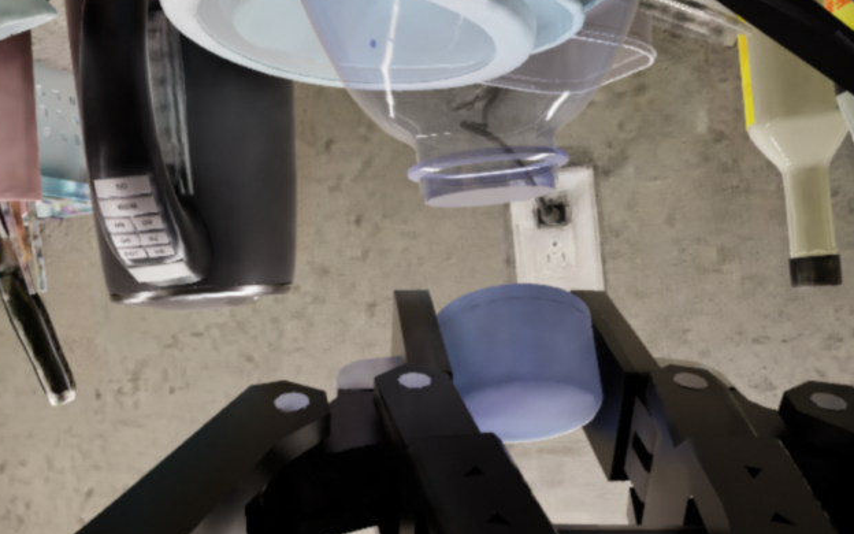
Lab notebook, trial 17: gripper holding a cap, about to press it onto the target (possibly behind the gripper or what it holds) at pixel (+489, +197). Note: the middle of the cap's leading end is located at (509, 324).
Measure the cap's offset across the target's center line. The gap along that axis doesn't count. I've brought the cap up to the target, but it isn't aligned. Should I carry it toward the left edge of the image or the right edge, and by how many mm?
The left edge, 1.7 mm
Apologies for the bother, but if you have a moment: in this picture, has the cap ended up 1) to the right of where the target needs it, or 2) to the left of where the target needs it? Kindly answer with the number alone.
1
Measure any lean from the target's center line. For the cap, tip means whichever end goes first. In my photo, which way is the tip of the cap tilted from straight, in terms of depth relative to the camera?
Away from the camera
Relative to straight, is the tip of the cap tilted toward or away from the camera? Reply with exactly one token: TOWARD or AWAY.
AWAY
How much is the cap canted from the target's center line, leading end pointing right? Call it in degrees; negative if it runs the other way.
-2
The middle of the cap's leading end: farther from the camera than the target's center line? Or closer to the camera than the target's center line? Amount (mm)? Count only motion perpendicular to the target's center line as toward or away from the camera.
Farther, 0.7 mm
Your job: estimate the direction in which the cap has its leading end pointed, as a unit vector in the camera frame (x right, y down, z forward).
[-0.02, -0.85, 0.53]
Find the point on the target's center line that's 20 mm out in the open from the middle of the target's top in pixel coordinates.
(498, 301)
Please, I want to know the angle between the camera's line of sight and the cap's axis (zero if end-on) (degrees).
61°
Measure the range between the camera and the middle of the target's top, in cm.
16.2 cm
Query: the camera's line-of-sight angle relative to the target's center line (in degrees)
83°
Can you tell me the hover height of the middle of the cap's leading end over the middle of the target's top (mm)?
24.7 mm
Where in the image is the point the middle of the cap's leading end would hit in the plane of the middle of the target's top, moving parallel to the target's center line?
(498, 197)
